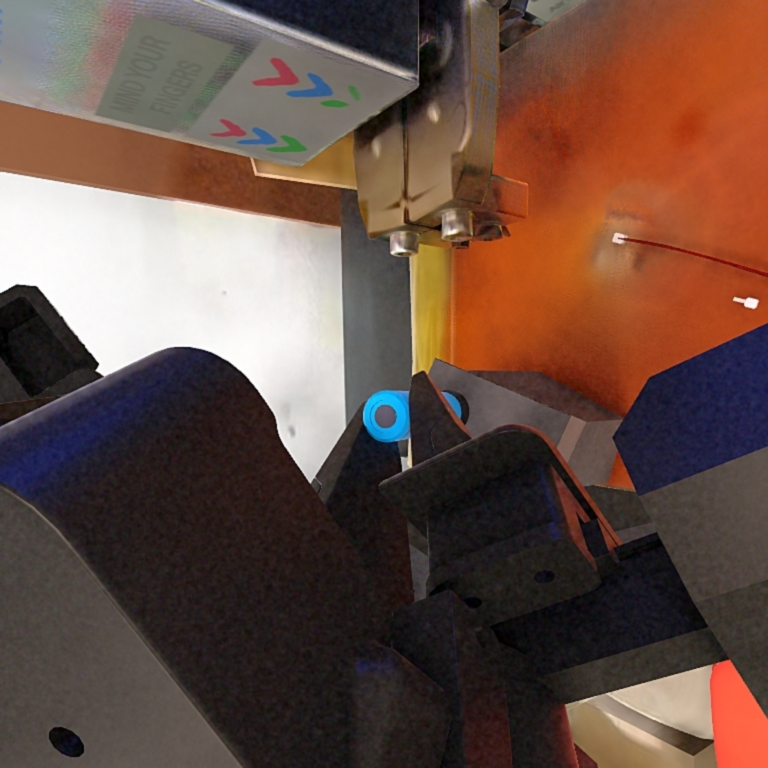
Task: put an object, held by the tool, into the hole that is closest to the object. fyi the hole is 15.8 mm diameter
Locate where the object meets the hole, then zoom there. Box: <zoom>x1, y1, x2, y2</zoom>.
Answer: <zoom>370, 350, 500, 480</zoom>
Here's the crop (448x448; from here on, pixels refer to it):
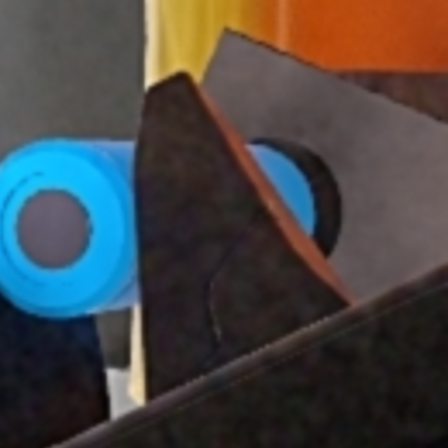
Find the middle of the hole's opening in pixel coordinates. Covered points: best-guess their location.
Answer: (269, 213)
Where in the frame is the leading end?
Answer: (249, 213)
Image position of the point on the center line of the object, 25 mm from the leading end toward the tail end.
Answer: (162, 220)
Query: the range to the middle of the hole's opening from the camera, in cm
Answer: 20.8 cm
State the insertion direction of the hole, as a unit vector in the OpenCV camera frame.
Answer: [0.46, 0.12, 0.88]
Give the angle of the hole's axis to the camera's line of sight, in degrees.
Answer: 21
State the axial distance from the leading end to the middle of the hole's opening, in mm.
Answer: 4
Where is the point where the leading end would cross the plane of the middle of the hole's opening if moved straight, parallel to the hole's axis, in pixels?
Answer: (262, 216)
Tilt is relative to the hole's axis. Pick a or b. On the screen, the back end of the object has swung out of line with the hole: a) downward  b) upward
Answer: a
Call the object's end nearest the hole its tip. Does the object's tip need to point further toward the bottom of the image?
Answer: Yes
